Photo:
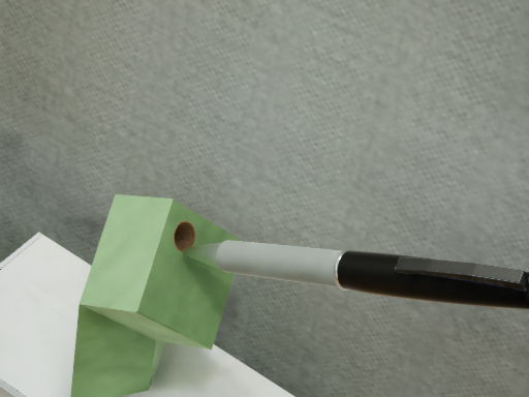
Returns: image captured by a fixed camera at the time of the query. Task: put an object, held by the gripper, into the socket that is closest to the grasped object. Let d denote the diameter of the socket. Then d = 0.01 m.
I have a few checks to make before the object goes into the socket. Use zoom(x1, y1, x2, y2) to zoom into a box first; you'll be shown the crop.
zoom(130, 180, 250, 300)
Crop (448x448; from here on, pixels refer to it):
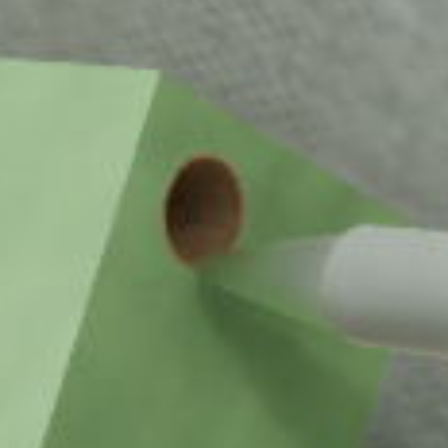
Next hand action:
Move the object 4.9 mm toward the top of the picture and 2.0 mm to the far side. Then push it straight in.
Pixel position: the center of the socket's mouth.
(203, 212)
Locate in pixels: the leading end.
(202, 266)
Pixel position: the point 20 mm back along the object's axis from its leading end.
(370, 285)
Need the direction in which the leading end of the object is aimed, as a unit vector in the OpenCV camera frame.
[-0.76, -0.06, 0.64]
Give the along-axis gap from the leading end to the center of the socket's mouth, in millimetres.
2.5 mm
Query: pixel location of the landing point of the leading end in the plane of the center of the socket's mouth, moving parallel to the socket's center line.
(182, 264)
